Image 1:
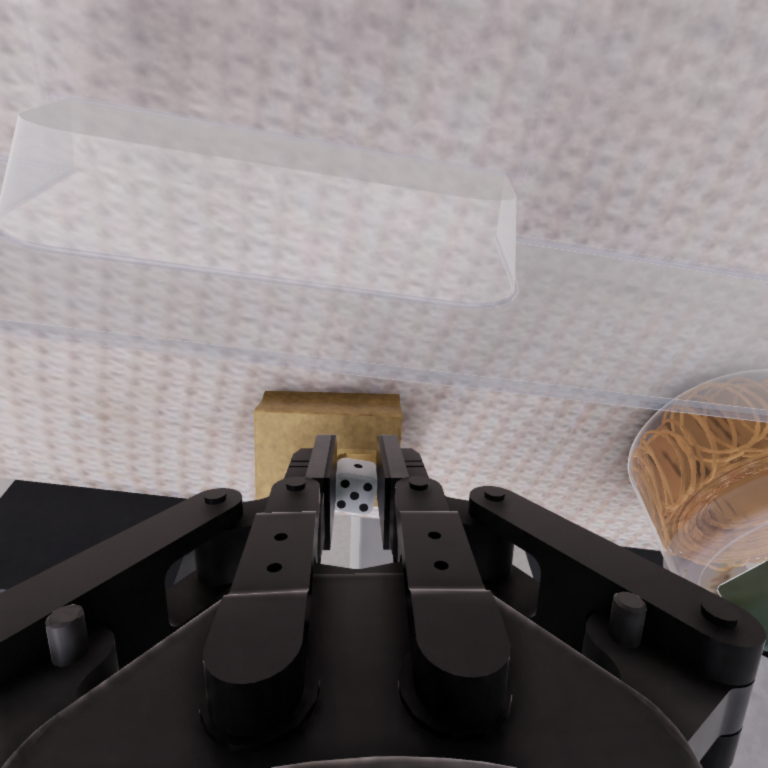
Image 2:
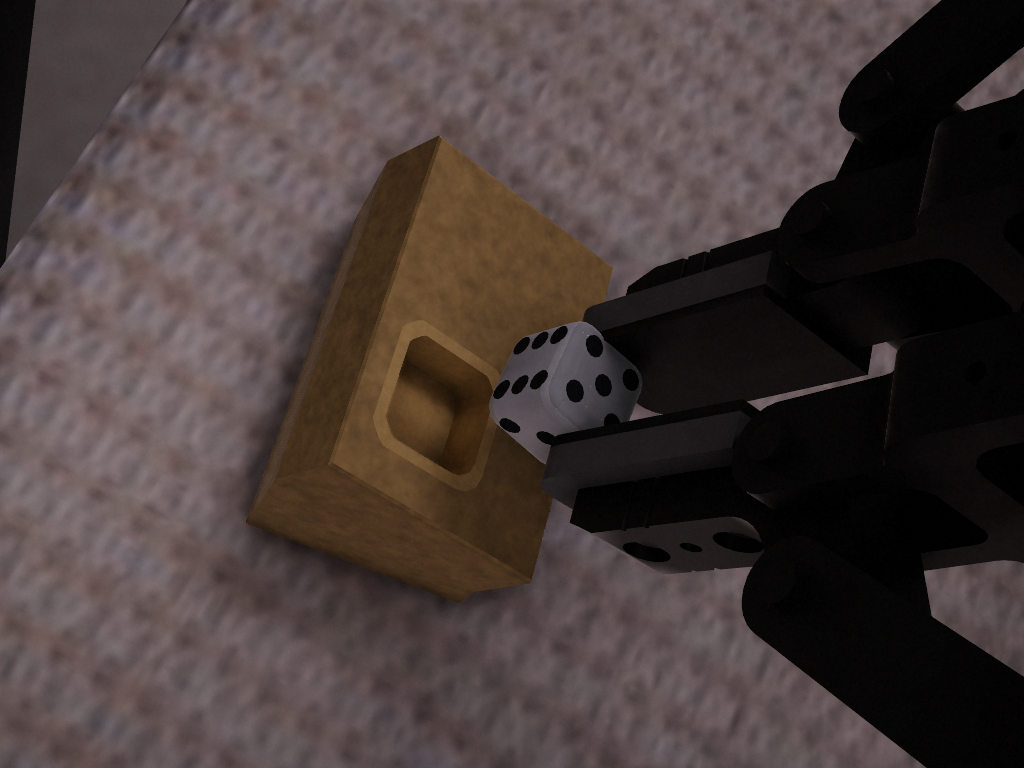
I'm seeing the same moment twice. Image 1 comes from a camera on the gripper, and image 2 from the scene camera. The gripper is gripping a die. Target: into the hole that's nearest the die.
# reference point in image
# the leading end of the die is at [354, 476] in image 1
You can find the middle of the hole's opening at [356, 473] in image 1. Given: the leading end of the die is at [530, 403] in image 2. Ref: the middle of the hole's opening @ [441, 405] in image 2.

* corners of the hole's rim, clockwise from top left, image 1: [335, 453], [378, 454], [377, 494], [334, 492]
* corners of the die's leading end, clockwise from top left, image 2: [514, 333], [580, 393], [545, 473], [477, 414]
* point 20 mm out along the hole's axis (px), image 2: [532, 379]
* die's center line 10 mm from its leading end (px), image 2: [577, 391]
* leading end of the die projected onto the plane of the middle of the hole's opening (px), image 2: [469, 420]
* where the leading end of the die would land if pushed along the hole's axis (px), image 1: [355, 461]
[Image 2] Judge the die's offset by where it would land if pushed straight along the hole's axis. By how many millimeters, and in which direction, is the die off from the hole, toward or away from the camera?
5 mm away from the camera
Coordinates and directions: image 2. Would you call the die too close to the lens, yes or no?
No
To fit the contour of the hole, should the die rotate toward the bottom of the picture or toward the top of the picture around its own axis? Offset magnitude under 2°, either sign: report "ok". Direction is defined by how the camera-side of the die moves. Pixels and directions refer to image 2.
down
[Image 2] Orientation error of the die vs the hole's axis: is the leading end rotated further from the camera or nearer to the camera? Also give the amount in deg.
1° further
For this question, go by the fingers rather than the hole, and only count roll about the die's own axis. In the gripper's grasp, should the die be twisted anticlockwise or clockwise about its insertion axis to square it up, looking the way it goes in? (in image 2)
Anticlockwise
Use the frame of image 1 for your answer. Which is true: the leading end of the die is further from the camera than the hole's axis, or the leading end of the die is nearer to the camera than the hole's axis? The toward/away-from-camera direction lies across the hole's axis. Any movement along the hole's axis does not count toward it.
nearer
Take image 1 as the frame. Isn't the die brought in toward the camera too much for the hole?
Yes
